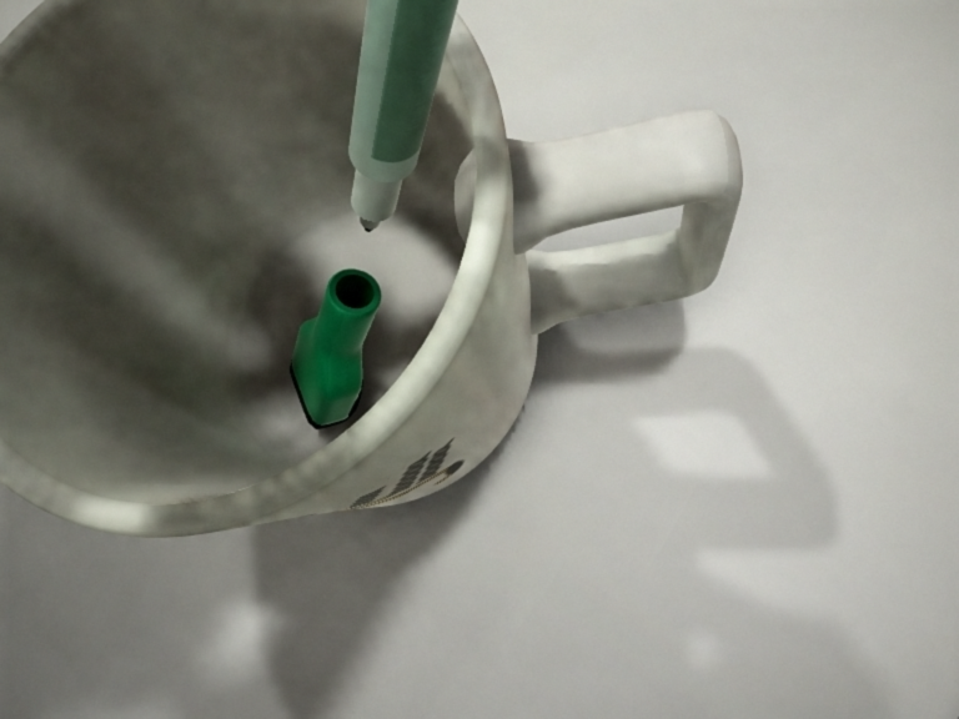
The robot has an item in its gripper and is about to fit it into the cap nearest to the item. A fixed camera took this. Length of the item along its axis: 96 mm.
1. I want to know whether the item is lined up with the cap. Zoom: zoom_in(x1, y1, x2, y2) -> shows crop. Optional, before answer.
zoom_in(240, 60, 500, 320)
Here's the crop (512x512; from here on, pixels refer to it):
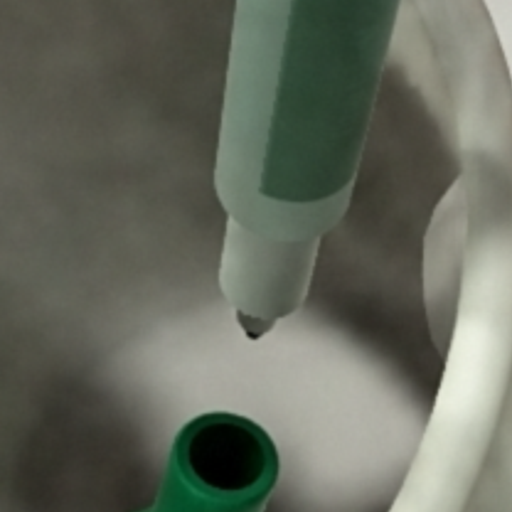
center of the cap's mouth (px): [226, 456]
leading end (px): [253, 335]
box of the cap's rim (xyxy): [188, 423, 264, 490]
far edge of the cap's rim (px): [237, 425]
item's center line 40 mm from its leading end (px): [317, 10]
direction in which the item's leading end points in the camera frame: [-0.21, 0.38, 0.90]
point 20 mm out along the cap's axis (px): [268, 340]
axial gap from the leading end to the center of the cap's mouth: 21.4 mm
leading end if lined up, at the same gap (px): [271, 330]
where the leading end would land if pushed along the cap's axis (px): [209, 461]
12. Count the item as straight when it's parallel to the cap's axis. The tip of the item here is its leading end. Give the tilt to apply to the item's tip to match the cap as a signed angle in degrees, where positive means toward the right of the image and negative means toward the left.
-4°
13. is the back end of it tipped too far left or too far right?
left
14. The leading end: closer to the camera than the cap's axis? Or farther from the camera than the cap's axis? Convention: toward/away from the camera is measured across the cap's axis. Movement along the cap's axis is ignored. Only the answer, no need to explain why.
closer
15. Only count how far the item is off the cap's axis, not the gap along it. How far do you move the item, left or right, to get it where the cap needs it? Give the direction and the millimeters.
1.3 mm right
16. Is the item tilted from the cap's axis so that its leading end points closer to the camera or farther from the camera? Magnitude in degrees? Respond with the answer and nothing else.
farther, 4 deg
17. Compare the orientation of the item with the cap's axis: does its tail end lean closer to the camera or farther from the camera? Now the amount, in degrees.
closer, 4 deg
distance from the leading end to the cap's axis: 1.7 mm
